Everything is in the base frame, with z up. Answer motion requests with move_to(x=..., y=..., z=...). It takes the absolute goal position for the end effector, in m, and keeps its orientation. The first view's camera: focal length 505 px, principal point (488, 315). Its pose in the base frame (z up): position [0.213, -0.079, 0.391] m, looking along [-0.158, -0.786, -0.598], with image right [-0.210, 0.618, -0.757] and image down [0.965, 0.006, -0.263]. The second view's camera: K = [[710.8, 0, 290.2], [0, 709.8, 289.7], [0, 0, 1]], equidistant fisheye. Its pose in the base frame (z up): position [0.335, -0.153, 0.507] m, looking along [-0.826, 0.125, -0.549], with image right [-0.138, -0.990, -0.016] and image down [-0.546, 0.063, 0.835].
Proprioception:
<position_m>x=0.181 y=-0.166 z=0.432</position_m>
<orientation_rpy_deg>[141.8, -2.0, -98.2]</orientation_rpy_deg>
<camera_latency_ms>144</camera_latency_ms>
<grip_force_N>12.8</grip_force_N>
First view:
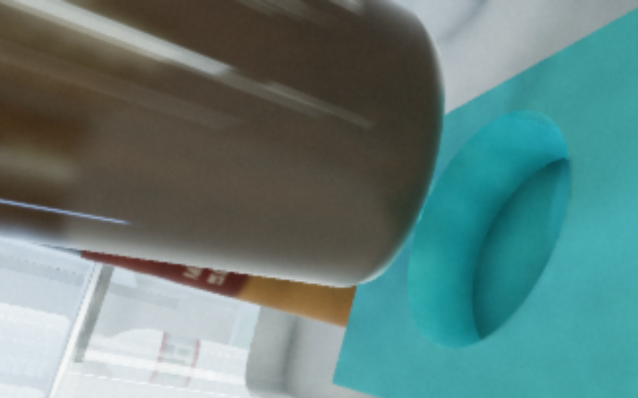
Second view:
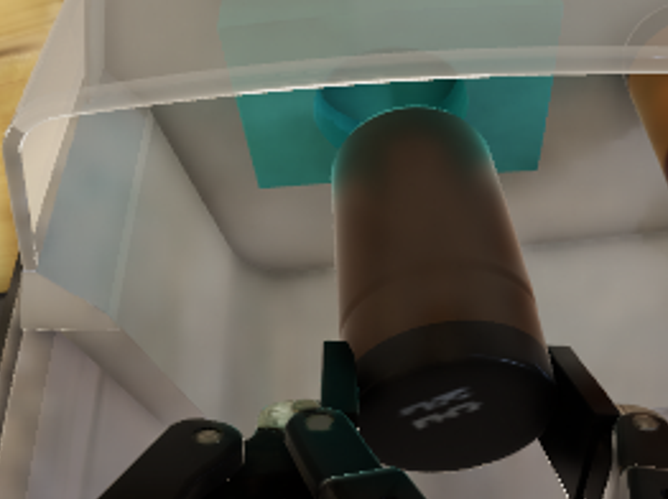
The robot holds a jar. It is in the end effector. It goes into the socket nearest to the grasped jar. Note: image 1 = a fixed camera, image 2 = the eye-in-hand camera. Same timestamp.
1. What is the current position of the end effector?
x=0.181 y=-0.166 z=0.432

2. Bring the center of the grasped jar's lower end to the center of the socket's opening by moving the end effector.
move_to(x=0.187, y=-0.162, z=0.412)

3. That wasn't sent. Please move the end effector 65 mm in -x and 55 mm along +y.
move_to(x=0.116, y=-0.111, z=0.432)
